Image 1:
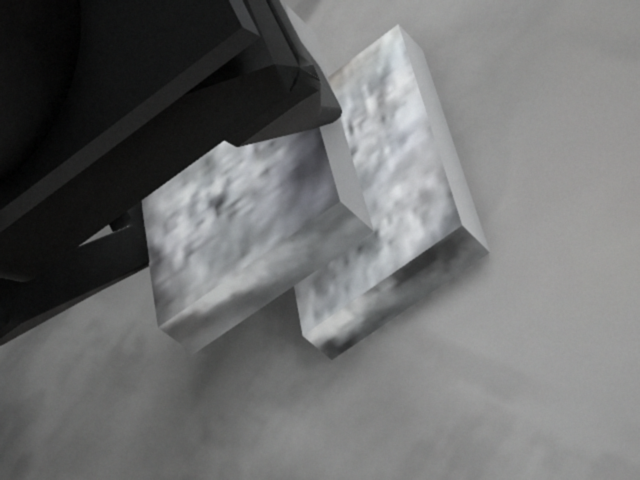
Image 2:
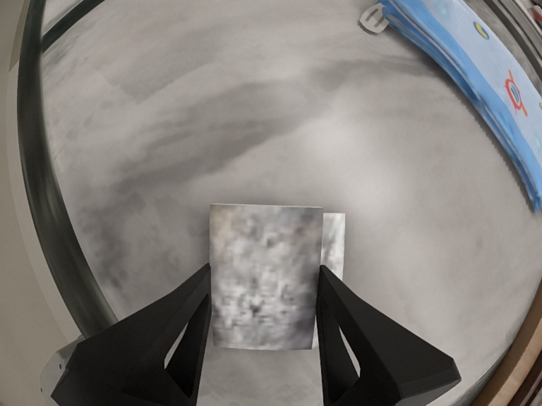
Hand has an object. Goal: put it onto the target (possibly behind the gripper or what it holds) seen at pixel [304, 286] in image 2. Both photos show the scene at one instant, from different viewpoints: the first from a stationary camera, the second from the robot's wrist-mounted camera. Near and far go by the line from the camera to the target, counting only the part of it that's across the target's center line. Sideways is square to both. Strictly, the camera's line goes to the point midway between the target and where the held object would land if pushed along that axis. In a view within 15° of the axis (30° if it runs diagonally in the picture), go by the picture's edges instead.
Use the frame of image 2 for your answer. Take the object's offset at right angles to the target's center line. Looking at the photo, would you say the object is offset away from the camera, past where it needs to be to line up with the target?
No
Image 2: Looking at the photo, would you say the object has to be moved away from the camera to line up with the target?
Yes
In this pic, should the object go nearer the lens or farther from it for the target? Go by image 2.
Farther
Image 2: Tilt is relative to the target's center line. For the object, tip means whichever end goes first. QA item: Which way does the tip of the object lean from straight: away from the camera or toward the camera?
The tip leans 5° toward the camera.
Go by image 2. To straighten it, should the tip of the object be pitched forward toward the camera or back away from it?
The tip should be pitched back away from the camera.
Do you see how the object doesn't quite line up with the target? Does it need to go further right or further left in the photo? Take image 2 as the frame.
It needs to go further right.
